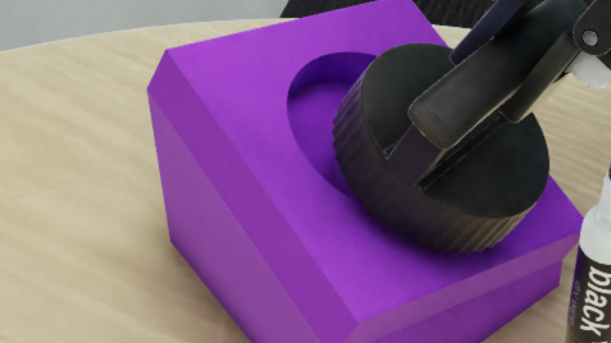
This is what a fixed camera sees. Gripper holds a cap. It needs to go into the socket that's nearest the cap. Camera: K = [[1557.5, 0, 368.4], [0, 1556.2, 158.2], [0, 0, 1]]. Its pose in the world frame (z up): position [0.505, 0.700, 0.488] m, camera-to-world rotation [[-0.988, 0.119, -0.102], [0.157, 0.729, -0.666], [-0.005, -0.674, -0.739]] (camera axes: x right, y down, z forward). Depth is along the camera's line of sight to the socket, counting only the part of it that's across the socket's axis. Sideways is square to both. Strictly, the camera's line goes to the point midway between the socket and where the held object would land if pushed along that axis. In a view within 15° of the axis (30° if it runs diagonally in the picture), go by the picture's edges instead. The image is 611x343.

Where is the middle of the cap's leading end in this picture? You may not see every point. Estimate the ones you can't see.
x=427, y=164
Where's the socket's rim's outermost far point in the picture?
x=426, y=78
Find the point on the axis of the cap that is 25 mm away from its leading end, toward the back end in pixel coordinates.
x=464, y=119
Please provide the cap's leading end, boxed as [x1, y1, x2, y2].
[331, 78, 518, 254]
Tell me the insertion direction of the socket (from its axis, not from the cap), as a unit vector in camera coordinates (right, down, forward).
[-0.41, 0.62, 0.67]
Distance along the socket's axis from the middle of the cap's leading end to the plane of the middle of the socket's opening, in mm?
5.1 mm
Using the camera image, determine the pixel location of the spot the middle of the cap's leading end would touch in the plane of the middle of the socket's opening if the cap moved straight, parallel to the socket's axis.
x=420, y=173
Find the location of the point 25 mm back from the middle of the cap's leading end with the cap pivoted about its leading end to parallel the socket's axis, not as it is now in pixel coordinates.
x=461, y=115
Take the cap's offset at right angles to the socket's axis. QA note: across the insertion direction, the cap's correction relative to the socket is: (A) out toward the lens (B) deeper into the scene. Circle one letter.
B
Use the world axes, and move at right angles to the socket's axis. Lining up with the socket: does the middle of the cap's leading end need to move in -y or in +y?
-y
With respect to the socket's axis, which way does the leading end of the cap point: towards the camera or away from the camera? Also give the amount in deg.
2 deg away
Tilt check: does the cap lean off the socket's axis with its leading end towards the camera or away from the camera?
away
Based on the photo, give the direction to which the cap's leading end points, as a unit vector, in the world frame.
[0.44, -0.12, -0.89]
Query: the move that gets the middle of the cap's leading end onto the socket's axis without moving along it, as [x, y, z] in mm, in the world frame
[8.6, -15.1, 5.0]
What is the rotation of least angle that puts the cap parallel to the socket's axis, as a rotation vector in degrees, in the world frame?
[3, 2, 1]
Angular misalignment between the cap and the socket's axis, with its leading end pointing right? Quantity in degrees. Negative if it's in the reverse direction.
-3
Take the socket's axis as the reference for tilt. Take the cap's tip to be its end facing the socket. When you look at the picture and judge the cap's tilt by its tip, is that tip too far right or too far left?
The tip is too far left.
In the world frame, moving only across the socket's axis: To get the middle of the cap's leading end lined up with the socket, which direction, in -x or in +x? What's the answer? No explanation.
+x
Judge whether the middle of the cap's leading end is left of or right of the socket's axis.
right
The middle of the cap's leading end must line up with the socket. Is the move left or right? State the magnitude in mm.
16.6 mm left
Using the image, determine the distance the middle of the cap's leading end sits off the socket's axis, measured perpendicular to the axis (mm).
18.1
